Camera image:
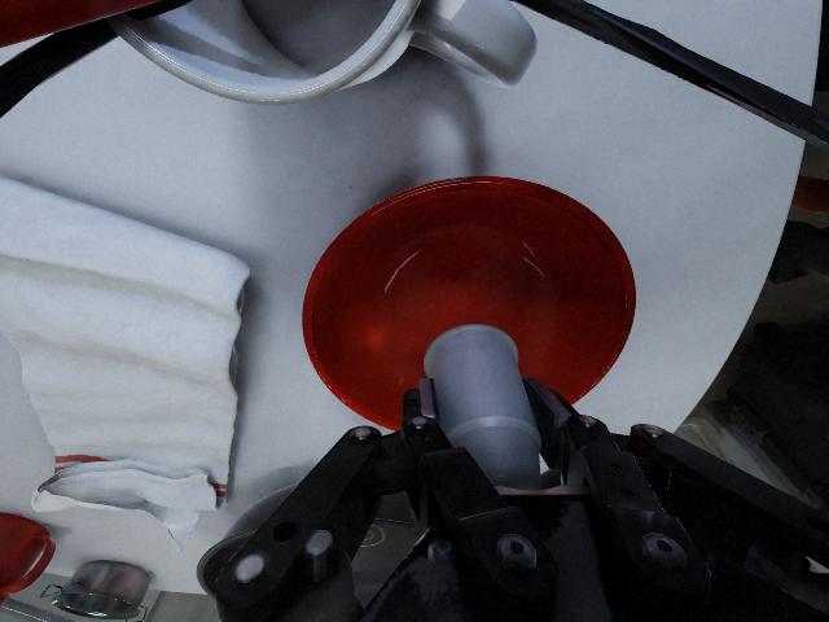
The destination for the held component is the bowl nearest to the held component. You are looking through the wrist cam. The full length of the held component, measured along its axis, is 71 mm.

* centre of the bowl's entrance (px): (466, 344)
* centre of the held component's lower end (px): (470, 359)
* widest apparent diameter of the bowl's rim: 316 px
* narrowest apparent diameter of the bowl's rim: 244 px
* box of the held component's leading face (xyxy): [424, 322, 516, 391]
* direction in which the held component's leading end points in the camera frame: [-0.01, -0.57, 0.82]
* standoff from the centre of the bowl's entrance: 0.004 m
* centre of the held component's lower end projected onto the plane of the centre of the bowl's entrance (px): (469, 353)
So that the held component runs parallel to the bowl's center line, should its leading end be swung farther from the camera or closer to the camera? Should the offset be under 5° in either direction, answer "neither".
neither
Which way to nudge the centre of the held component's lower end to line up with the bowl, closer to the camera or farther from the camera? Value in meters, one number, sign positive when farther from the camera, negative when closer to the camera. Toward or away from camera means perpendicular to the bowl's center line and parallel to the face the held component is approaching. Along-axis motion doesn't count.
-0.007
